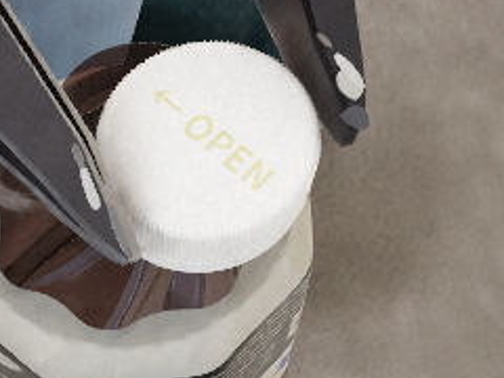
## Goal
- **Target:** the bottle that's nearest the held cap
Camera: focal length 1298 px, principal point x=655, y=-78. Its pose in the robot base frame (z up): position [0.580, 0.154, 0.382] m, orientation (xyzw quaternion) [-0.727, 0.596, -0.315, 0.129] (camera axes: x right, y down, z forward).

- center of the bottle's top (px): x=139, y=111
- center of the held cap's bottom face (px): x=204, y=173
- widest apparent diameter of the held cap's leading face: 214 px
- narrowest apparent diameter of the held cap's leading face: 191 px
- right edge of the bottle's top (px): x=224, y=111
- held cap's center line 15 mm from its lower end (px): x=212, y=135
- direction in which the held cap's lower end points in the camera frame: [-0.34, 0.50, 0.79]
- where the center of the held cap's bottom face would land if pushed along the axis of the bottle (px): x=204, y=181
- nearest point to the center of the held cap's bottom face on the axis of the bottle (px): x=139, y=102
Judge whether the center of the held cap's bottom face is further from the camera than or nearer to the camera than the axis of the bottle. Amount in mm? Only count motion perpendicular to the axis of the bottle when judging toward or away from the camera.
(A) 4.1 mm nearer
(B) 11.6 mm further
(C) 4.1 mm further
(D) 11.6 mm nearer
D
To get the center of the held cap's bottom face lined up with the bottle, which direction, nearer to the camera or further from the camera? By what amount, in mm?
further, 11.6 mm
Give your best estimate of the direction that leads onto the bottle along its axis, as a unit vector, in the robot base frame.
[0.00, 0.00, -1.00]
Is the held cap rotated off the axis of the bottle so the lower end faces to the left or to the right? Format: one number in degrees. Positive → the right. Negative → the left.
-2
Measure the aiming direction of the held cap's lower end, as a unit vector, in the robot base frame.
[0.06, 0.05, -1.00]
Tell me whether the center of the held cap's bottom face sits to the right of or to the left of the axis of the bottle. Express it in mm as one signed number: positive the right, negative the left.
9.7
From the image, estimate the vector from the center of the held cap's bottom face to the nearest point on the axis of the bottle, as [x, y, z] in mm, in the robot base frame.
[8.7, 12.4, 0.0]
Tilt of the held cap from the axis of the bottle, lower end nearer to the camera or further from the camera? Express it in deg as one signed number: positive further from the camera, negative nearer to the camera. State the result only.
4
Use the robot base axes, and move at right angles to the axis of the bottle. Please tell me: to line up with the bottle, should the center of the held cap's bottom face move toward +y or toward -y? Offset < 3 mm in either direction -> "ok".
+y
